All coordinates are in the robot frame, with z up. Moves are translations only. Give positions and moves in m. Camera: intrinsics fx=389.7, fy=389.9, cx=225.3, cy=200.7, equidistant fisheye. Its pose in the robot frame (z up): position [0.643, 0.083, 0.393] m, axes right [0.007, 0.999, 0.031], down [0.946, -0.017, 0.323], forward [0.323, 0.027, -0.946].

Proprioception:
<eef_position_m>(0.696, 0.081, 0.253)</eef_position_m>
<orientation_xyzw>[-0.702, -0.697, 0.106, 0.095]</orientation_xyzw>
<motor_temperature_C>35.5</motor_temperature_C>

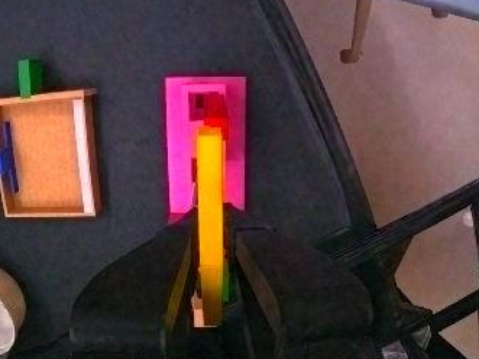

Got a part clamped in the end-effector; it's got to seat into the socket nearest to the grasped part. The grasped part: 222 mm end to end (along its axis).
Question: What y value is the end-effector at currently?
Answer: 0.081 m
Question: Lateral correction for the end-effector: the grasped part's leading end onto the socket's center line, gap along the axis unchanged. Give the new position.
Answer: (0.698, 0.073, 0.253)
